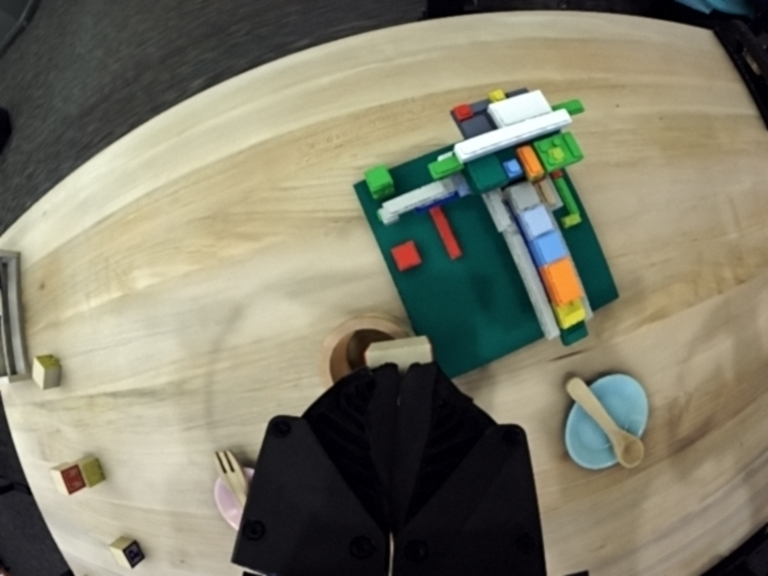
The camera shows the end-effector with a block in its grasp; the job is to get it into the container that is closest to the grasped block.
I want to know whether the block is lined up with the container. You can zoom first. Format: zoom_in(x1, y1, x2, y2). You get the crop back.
zoom_in(270, 240, 550, 520)
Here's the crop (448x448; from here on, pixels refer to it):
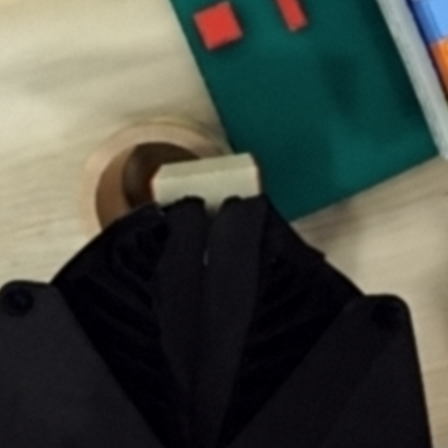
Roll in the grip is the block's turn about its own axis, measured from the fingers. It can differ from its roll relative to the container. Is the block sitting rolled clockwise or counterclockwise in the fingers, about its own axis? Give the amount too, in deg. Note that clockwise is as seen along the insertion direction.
10° counterclockwise
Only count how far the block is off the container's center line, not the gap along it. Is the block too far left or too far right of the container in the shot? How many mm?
Right, 19.2 mm
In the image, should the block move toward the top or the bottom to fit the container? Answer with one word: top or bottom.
bottom
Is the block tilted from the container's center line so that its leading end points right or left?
left
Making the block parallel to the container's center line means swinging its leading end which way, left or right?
right
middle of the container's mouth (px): [157, 204]
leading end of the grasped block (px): [211, 201]
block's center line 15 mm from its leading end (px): [211, 212]
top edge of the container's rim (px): [157, 141]
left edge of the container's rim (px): [95, 202]
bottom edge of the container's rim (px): [157, 265]
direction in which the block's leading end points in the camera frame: [0.06, 0.01, 1.00]
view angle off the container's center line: 14°
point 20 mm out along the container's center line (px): [148, 217]
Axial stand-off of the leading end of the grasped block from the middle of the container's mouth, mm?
Hard to tell when looking along the axis: probably 0 to 11 mm. A look from the side would settle it.
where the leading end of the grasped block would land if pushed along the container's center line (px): [212, 197]
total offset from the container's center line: 19.5 mm
